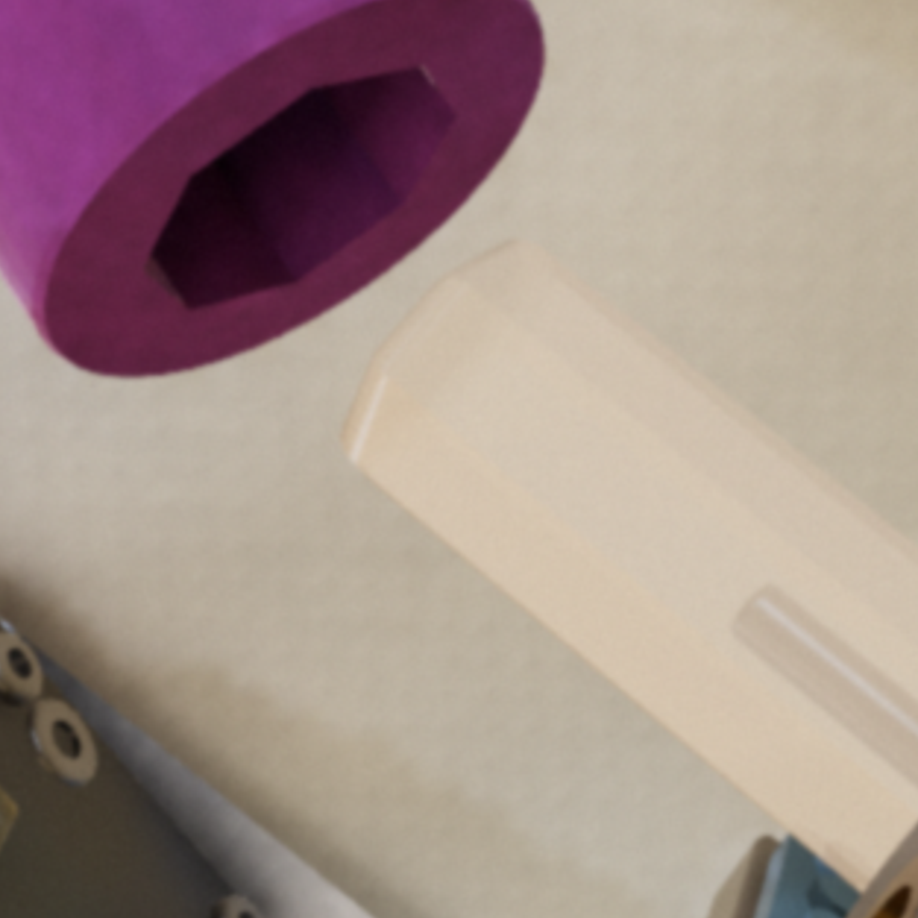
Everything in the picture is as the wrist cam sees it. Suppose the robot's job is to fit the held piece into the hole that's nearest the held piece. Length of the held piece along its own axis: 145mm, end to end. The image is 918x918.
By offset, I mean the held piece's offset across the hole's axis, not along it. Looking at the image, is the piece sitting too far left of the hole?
No
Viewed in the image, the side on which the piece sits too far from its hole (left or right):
Right
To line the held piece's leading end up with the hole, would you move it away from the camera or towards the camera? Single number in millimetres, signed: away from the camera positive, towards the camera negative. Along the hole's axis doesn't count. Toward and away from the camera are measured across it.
-10.4
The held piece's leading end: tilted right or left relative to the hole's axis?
Left
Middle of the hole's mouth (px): (303, 190)
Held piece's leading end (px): (430, 345)
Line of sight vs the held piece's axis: 71°
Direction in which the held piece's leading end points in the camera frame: [-0.75, -0.60, 0.25]
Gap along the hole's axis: 6.6 mm
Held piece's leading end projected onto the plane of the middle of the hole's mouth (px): (363, 251)
